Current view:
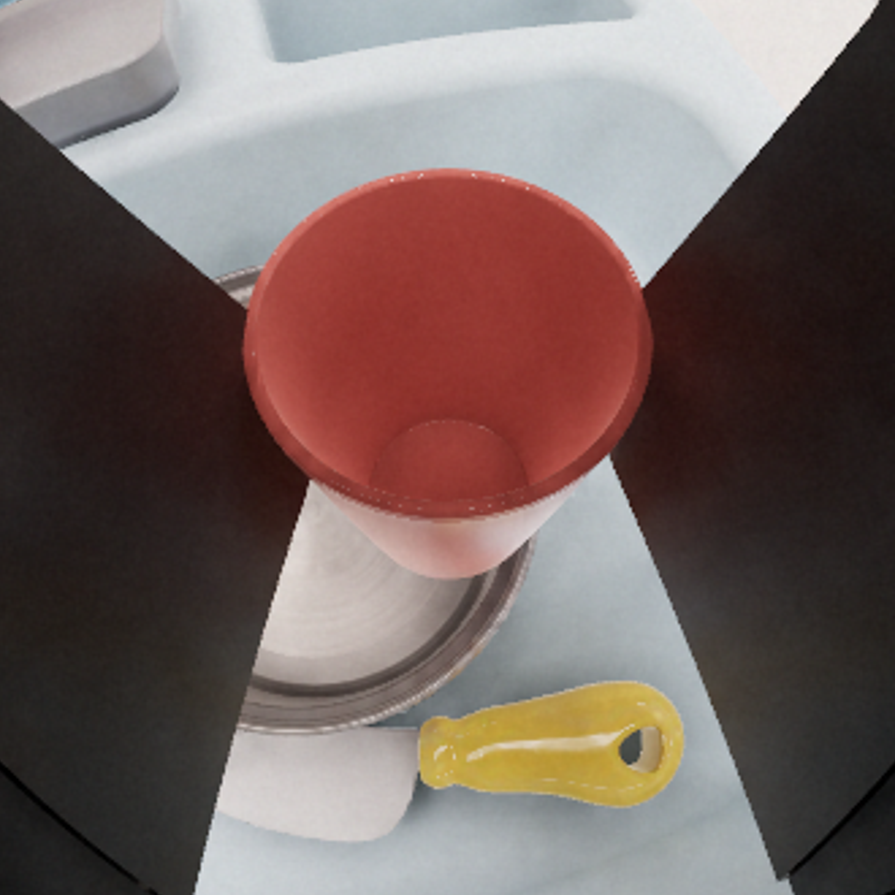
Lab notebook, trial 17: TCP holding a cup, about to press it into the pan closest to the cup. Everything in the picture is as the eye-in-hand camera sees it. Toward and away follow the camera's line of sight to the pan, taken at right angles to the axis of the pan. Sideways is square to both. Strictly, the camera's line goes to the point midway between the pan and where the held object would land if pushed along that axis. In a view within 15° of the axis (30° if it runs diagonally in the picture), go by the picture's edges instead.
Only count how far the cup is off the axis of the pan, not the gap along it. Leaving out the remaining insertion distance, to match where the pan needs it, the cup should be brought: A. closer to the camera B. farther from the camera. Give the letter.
B

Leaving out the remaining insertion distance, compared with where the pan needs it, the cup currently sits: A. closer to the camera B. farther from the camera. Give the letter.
A

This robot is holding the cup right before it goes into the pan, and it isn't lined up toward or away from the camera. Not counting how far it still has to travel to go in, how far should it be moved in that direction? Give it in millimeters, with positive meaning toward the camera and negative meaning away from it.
-16.4 mm

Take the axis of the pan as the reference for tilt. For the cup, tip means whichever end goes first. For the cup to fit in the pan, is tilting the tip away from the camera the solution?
Yes

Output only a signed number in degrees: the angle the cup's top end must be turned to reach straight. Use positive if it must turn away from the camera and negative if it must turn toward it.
-4

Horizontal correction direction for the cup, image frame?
left

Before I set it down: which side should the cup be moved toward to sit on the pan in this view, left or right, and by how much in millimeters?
Left, 27.5 millimeters
